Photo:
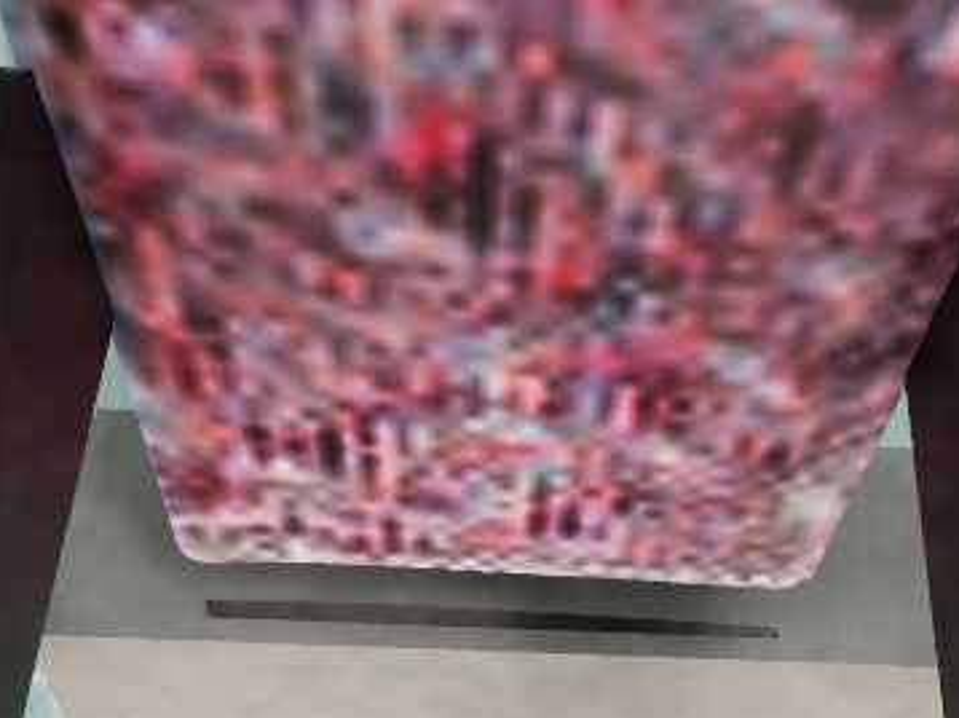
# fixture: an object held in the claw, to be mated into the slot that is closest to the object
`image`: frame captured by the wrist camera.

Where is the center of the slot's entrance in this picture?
(495, 617)

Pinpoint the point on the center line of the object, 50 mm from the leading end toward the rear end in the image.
(531, 144)

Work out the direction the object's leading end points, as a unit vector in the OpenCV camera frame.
[-0.09, 0.54, 0.84]

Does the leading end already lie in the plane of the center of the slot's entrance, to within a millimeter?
no

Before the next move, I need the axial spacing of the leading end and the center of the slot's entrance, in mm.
12.2 mm

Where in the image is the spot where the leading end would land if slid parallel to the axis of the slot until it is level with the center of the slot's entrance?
(497, 641)

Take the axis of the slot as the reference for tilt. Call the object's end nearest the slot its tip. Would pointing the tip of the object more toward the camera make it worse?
No

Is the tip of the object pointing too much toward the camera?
No

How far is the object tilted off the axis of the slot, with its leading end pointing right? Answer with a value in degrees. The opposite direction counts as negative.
-0.4

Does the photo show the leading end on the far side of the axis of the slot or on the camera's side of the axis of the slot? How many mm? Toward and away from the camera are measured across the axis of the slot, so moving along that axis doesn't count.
camera's side, 2.8 mm
